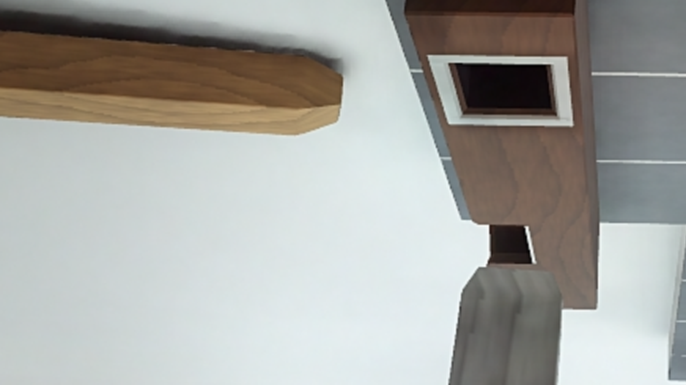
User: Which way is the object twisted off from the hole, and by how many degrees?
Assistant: Clockwise, 3°
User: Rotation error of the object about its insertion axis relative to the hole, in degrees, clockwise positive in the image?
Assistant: +3
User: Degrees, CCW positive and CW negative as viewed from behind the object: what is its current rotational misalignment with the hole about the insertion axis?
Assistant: -3°
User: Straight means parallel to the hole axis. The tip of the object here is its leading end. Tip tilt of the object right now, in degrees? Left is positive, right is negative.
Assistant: -2°
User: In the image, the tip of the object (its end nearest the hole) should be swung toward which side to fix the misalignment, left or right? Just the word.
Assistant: left
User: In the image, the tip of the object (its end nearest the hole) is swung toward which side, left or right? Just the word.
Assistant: right
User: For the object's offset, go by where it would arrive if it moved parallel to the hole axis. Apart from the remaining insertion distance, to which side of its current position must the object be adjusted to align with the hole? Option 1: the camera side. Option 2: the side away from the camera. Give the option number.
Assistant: 2
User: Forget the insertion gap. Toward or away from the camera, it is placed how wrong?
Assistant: Too much toward the camera
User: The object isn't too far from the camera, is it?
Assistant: No, it isn't.
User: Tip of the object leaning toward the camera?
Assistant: No
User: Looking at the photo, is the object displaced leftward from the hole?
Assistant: No
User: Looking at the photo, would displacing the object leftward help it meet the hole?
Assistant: Yes
